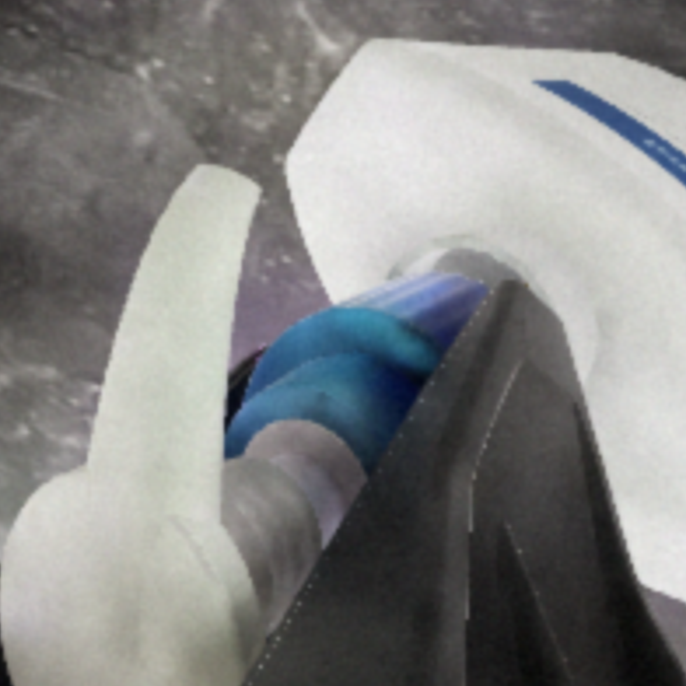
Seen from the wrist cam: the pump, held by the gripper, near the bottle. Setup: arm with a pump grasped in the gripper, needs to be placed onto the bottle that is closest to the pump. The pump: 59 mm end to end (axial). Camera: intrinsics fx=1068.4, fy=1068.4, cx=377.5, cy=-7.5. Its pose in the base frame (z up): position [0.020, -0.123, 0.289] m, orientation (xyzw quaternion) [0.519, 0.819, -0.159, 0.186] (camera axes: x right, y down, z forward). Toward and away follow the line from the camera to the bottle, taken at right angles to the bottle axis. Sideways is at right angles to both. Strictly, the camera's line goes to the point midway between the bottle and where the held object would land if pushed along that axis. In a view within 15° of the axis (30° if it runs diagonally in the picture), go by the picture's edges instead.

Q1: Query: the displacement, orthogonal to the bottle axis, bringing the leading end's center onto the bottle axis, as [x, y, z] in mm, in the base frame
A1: [-4.0, -2.9, 0.0]
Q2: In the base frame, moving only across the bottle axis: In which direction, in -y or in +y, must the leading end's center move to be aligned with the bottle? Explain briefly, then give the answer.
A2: Move down in the image ≈ -4.5 mm, along [0.50, 0.86, 0.00]
Move away from the camera ≈ -2.0 mm, along [0.86, -0.50, 0.00]
y: -4.5 × 0.86 + -2.0 × -0.5 = -2.9 mm
Answer: -y
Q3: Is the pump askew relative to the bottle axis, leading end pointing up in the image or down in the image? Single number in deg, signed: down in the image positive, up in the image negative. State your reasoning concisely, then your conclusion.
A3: Leading end at (444, 399)
50 mm back along its center line: (178, 578)
If it were straight, that would be at (175, 572)
The difference has a component of 6.6 px down in the image
At about 13.98 px/mm, that's 6.6 / 13.98 = 0.5 mm
Its rear end leans asin(0.5 / 50) = 1° that way, so its leading end points up in the image
Answer: -1
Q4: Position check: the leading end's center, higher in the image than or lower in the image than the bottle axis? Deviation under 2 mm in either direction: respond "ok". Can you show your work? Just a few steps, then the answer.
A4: Leading end at (444, 399), bottle at (462, 342)
Gap along the axis ≈ 7.4 mm
Pushed straight on, it lands at (469, 383)
Its miss has a component of 38.4 px down in the image
Scale that way ≈ 8.48 px/mm
Offset = 38.4 / 8.48 = 4.5 mm
Answer: Lower
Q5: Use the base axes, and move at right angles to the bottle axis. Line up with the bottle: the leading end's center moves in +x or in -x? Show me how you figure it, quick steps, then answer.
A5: Move down in the image ≈ -4.5 mm, along [0.50, 0.86, 0.00]
Move away from the camera ≈ -2.0 mm, along [0.86, -0.50, 0.00]
x: -4.5 × 0.5 + -2.0 × 0.86 = -4.0 mm
Answer: -x
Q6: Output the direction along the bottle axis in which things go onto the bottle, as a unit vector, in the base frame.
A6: [0.00, 0.00, -1.00]
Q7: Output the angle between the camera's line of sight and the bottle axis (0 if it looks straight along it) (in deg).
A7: 27°
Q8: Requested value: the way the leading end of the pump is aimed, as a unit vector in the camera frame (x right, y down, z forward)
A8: [0.46, 0.06, 0.88]
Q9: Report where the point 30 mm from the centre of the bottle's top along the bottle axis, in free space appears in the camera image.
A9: (343, 408)
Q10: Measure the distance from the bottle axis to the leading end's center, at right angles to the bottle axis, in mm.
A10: 5.0 mm
